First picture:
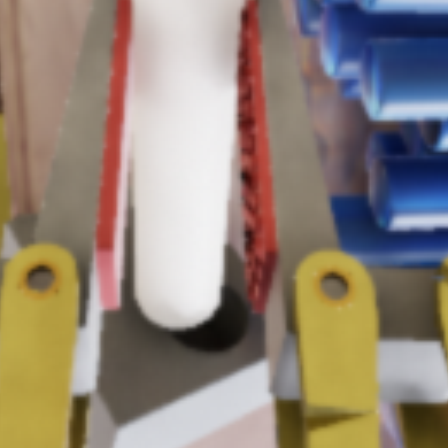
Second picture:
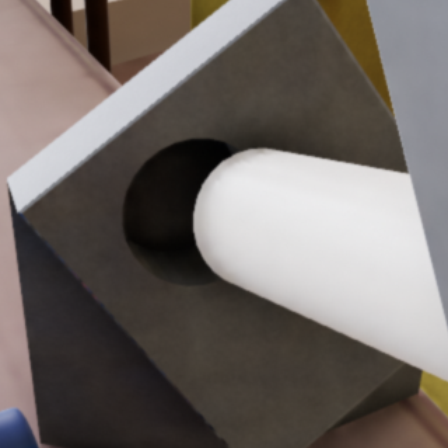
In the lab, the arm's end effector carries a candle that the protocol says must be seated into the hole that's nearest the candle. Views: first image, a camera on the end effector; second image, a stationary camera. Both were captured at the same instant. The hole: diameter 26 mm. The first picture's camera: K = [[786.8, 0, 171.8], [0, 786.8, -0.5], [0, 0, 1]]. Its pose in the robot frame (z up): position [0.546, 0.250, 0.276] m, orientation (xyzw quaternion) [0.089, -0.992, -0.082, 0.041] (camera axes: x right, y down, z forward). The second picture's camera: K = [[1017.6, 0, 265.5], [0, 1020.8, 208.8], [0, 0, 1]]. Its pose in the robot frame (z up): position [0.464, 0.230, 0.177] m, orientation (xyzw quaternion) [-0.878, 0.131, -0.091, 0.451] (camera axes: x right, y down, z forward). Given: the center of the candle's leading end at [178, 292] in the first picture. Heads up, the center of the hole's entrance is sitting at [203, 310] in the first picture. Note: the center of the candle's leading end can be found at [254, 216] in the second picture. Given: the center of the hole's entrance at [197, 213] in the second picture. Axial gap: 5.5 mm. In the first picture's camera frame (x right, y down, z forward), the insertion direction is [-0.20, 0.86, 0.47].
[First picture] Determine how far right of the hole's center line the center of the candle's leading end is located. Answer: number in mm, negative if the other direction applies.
-8.2

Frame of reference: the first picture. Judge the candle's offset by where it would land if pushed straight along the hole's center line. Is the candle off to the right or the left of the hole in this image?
The left

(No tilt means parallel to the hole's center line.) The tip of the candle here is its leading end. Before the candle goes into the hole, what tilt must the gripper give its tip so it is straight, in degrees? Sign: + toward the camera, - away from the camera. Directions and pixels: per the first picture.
+8°

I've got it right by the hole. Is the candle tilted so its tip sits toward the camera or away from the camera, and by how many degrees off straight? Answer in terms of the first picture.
Tip away from the camera, 8°

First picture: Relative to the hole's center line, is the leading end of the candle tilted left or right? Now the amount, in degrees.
Right, 9°
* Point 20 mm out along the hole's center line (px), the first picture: [219, 260]
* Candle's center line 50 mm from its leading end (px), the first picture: [182, 163]
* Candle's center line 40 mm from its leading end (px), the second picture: [389, 259]
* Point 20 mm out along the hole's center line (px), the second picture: [230, 247]
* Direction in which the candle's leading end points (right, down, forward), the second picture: [-0.47, -0.14, 0.87]
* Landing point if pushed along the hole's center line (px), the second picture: [244, 208]
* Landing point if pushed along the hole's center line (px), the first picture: [174, 305]
